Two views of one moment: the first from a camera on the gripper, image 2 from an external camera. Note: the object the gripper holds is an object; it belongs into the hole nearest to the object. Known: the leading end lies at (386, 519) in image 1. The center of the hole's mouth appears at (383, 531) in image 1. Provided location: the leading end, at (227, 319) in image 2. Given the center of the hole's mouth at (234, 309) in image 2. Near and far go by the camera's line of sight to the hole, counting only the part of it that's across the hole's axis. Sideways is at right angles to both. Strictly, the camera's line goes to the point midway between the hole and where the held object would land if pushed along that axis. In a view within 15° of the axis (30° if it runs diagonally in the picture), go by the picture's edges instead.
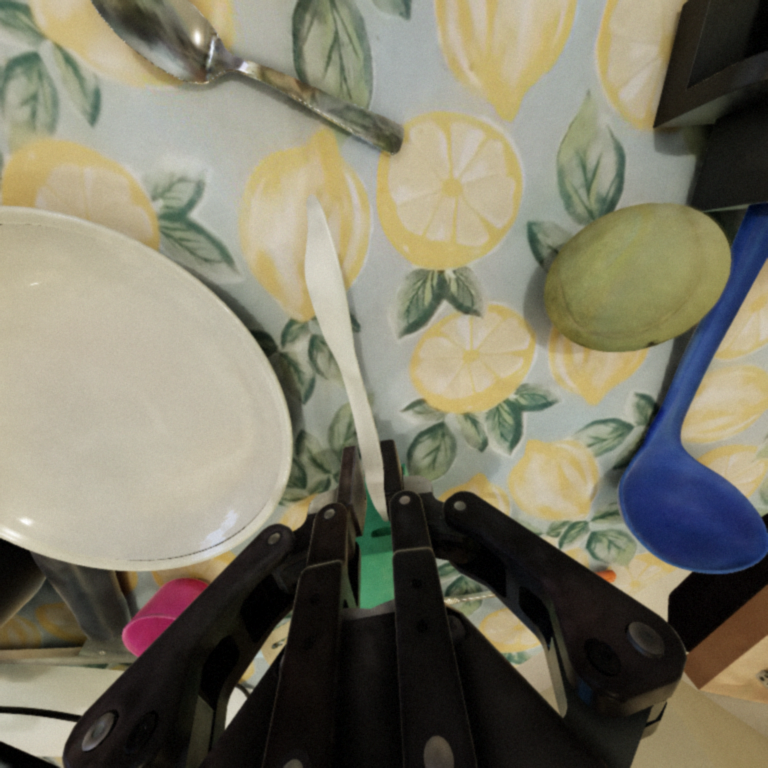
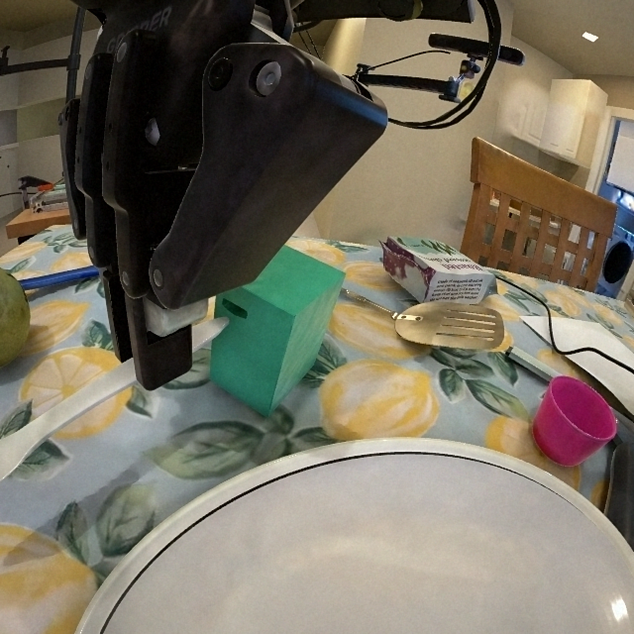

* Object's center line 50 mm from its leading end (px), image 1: (368, 444)
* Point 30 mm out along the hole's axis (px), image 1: (366, 490)
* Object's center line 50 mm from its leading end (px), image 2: (134, 373)
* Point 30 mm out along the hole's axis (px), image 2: (186, 340)
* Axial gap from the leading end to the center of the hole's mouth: 2 mm
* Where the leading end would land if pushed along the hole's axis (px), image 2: (229, 318)
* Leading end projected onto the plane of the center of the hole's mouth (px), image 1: (387, 521)

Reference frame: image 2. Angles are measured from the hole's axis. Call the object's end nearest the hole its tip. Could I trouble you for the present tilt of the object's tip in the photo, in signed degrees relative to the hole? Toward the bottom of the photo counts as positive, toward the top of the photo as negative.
+3.6°

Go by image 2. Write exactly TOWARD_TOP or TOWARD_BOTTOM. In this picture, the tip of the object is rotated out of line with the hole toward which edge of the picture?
TOWARD_BOTTOM

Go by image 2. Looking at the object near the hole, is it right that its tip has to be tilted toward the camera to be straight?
No

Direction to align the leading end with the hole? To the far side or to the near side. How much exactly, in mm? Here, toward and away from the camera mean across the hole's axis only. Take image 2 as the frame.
Near side, 6 mm

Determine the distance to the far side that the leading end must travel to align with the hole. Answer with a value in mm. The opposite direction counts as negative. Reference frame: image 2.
-6
